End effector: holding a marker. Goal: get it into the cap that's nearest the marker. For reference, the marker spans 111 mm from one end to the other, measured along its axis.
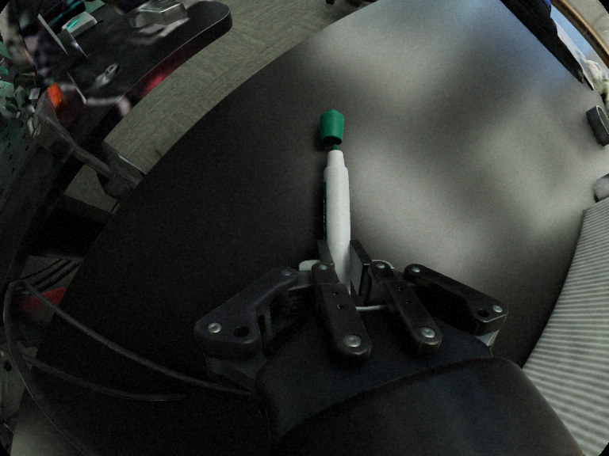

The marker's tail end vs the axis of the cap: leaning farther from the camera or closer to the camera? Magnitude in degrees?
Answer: 0°
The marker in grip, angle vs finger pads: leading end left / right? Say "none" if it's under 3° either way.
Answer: none
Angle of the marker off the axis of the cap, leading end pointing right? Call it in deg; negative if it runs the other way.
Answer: -5
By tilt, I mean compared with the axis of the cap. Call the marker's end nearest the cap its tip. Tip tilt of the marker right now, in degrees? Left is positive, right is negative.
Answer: +5°
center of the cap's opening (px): [331, 141]
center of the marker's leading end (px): [335, 145]
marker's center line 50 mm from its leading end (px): [336, 208]
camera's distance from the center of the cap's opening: 19.9 cm
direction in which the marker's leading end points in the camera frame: [0.02, -0.98, 0.20]
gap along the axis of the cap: 3.3 mm
